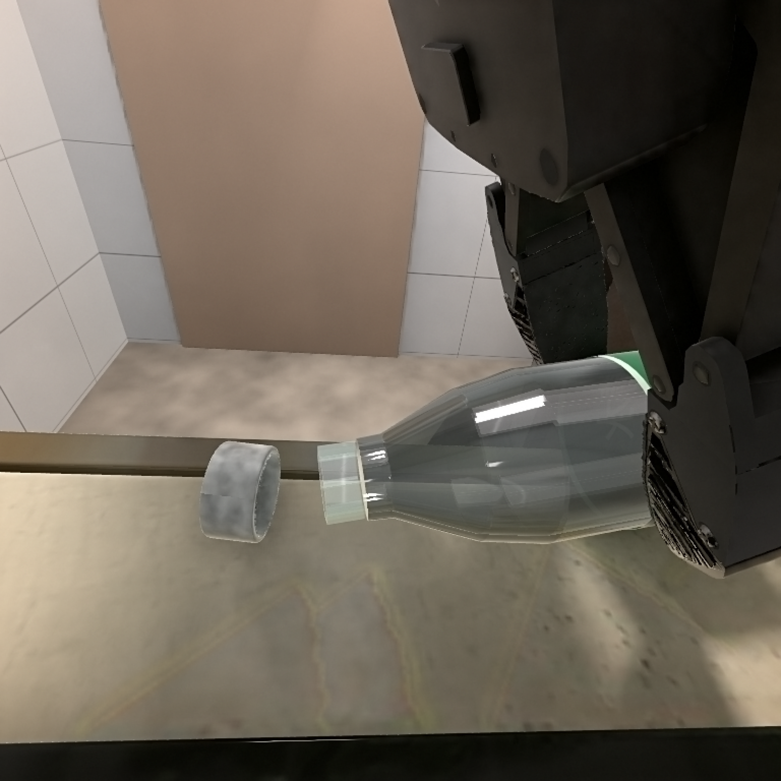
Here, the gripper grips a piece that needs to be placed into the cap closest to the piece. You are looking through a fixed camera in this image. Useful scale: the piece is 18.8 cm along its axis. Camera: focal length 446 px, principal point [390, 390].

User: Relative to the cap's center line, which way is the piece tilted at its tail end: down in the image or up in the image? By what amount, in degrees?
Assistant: 15° up
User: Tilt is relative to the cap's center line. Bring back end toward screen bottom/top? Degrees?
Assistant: Toward screen bottom, 15°
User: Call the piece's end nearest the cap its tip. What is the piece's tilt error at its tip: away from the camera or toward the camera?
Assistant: The tip is off by 5° toward the camera.
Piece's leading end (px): [322, 485]
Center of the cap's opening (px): [267, 493]
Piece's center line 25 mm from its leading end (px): [402, 472]
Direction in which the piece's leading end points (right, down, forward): [-0.98, 0.13, -0.14]
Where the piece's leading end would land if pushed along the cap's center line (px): [269, 479]
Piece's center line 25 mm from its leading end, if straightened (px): [403, 494]
